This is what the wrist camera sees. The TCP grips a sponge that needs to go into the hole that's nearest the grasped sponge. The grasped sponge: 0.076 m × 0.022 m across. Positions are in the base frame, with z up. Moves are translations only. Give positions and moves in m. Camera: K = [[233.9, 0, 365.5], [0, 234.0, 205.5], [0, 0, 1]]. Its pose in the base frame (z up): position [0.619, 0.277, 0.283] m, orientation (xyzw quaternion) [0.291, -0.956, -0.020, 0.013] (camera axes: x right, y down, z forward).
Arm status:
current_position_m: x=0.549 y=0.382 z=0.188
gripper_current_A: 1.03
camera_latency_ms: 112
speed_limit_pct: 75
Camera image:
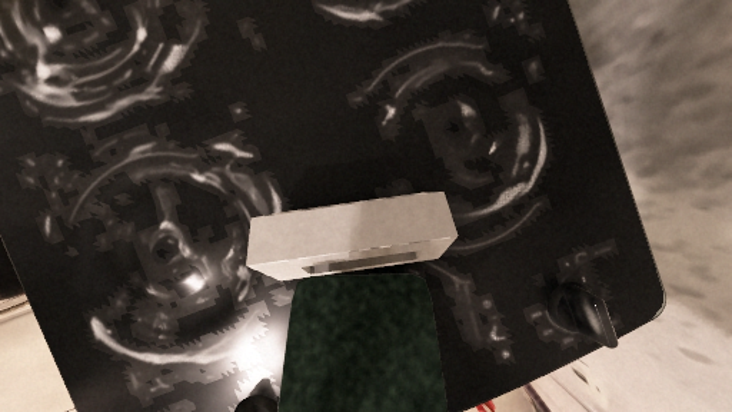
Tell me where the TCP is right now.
x=0.549 y=0.382 z=0.188
